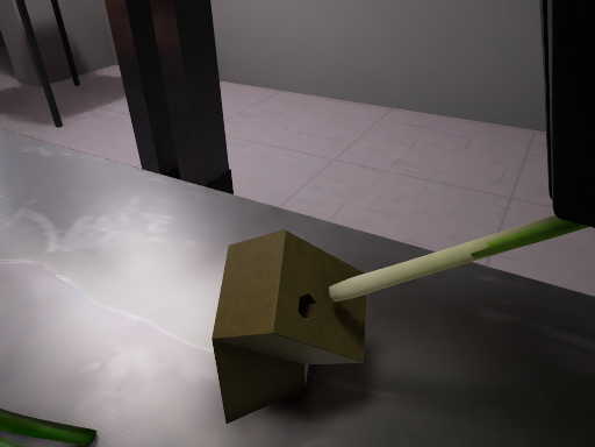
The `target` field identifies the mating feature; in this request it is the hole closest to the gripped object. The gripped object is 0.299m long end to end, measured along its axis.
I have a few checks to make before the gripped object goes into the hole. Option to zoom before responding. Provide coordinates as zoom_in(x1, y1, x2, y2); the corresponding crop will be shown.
zoom_in(290, 220, 430, 360)
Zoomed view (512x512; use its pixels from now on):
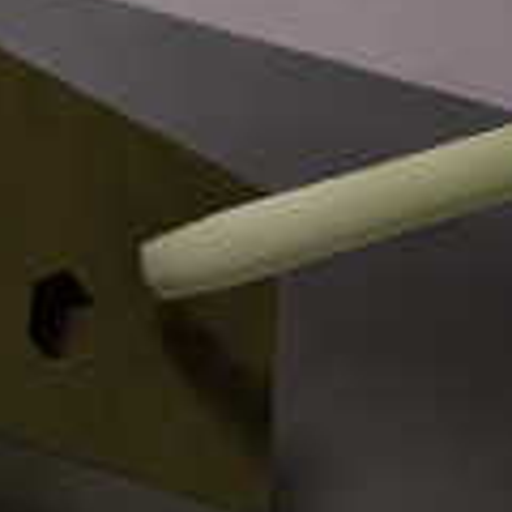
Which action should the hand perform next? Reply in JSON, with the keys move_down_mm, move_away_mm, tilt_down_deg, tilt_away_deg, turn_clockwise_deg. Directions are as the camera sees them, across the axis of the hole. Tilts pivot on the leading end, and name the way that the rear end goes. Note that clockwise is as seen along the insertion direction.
{"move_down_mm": 2.9, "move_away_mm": -8.7, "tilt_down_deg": 7, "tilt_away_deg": -7, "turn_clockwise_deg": 0}
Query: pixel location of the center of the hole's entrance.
(62, 319)
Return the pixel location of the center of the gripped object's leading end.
(148, 272)
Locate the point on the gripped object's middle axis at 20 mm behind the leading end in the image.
(351, 210)
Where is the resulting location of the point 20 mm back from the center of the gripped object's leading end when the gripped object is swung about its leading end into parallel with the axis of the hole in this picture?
(345, 242)
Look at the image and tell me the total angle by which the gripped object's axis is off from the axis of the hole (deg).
9.9 degrees
